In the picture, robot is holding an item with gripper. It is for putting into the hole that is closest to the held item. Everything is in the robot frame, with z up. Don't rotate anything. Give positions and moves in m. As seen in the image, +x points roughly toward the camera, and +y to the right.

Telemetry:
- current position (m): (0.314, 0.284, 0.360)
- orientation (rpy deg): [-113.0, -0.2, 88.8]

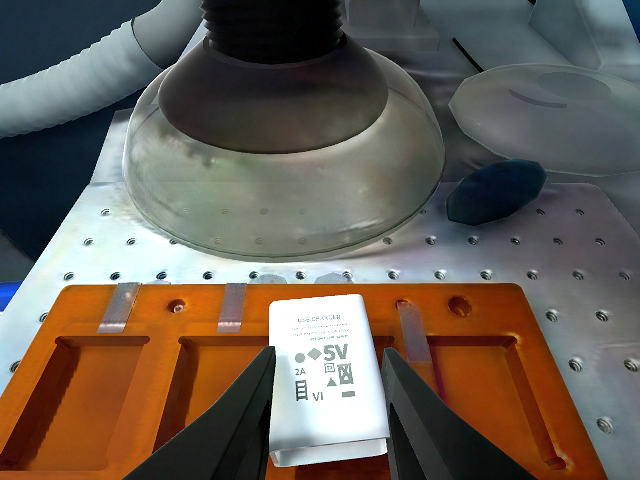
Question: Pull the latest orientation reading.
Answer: [-113.0, -0.2, 88.8]
